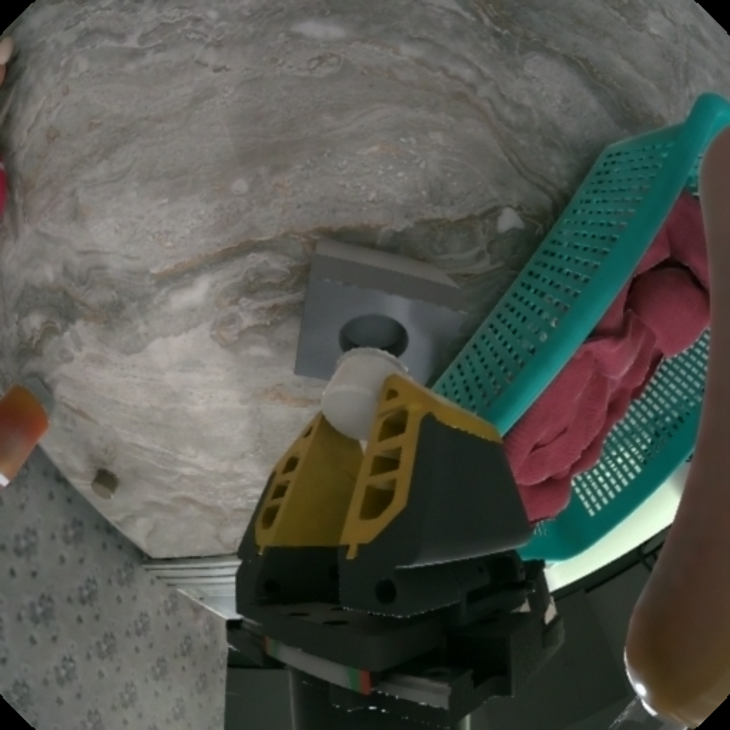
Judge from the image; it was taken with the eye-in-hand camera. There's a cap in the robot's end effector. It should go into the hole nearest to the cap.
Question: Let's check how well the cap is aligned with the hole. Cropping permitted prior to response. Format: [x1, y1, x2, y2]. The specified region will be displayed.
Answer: [240, 200, 480, 440]
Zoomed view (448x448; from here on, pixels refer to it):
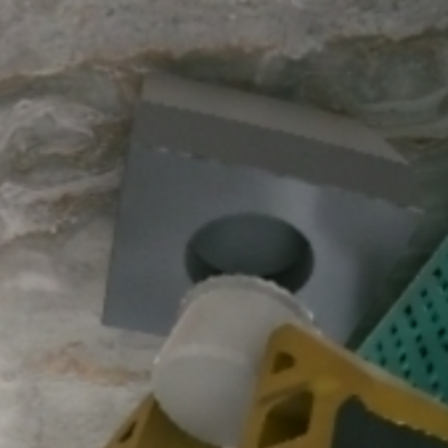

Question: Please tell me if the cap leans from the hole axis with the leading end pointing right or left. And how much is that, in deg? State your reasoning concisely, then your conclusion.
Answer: Leading end at [249, 335]
20 mm back along its center line: [220, 401]
If it were straight, that would be at [247, 414]
The difference has a component of 27.1 px left
At about 5.08 px/mm, that's 27.1 / 5.08 = 5.3 mm
Its back end leans asin(5.3 / 20) = 15° that way, so its leading end points right
Final answer: Right, 15°

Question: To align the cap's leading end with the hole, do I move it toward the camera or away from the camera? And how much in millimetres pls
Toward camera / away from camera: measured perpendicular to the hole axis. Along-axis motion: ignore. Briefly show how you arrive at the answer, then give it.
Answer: Leading end at [249, 335], hole at [249, 262]
Gap along the axis ≈ 39.0 mm
Pushed straight in, it lands at [252, 217]
Its miss has a component of 45.1 px toward the camera
Scale that way ≈ 2.72 px/mm
Offset = 45.1 / 2.72 = 16.6 mm
Final answer: Away, 16.6 mm

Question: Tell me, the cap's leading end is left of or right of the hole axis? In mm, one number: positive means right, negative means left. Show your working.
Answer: Leading end at [249, 335], hole at [249, 262]
Gap along the axis ≈ 39.0 mm
Pushed straight in, it lands at [252, 217]
Its miss has a component of 2.3 px right
Scale that way ≈ 3.72 px/mm
Offset = 2.3 / 3.72 = 0.6 mm
Final answer: +0.6

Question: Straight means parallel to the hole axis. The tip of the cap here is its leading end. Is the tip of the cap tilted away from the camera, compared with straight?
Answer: Yes

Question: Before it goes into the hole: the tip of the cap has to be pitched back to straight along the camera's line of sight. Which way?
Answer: Toward the lens
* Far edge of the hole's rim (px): [247, 306]
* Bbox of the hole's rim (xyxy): [183, 212, 314, 306]
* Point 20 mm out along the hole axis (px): [247, 317]
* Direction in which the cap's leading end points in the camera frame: [0.30, -0.62, 0.73]
